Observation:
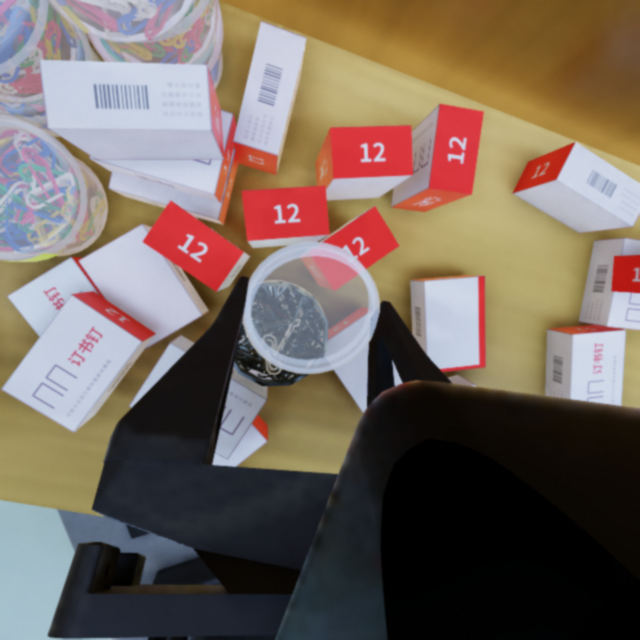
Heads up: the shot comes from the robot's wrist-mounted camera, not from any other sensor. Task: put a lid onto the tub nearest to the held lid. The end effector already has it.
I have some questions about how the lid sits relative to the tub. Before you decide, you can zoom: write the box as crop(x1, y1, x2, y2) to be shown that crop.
crop(200, 160, 530, 490)
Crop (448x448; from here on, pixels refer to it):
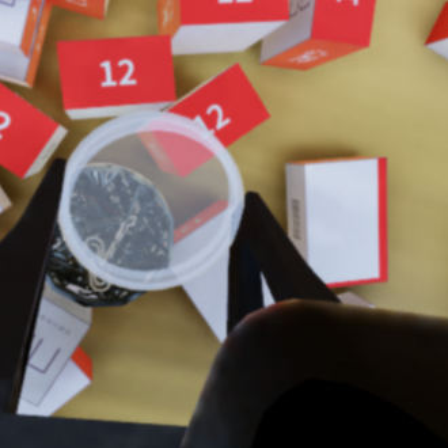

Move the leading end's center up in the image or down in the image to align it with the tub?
down

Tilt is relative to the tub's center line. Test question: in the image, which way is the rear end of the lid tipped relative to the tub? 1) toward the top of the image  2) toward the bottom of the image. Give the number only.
2
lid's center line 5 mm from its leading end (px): (152, 206)
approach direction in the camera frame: [-0.13, -0.13, 0.98]
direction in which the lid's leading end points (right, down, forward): [-0.13, -0.40, 0.91]
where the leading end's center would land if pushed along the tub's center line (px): (145, 196)
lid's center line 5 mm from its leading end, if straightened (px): (152, 202)
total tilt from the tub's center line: 16°
